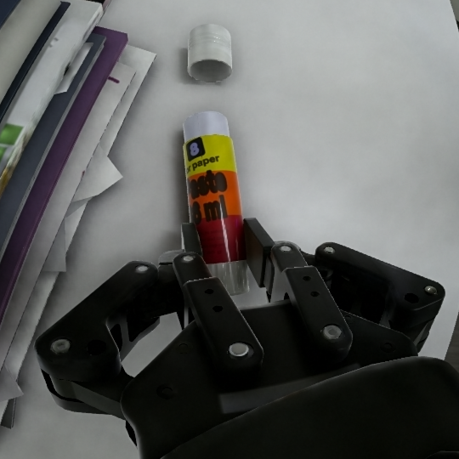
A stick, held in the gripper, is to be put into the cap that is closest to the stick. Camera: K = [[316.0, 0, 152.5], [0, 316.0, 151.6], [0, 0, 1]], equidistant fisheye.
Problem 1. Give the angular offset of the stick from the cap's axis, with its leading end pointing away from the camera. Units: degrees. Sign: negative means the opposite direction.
1

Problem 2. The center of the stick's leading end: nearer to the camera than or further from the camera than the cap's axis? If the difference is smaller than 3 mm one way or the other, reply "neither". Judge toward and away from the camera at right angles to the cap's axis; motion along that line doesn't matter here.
neither

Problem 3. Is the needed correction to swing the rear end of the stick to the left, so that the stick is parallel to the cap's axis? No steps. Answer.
yes

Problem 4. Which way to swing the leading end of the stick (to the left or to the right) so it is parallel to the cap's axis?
right

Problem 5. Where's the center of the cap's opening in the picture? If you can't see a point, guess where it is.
(209, 71)

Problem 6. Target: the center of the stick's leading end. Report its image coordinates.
(204, 119)

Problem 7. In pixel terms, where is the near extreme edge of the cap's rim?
(210, 59)

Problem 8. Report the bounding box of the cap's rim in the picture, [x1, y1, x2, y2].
[189, 59, 230, 81]

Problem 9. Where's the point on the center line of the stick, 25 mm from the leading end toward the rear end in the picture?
(209, 158)

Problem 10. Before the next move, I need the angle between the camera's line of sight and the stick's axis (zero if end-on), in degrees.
65°

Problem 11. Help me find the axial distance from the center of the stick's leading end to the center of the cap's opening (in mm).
34.0 mm

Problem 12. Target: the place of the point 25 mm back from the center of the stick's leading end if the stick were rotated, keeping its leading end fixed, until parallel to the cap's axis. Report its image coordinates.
(203, 159)

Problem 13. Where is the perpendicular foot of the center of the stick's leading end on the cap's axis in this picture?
(209, 119)

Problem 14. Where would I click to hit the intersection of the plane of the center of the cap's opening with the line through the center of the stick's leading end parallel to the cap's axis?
(205, 71)

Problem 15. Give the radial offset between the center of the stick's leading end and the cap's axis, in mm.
3.1 mm
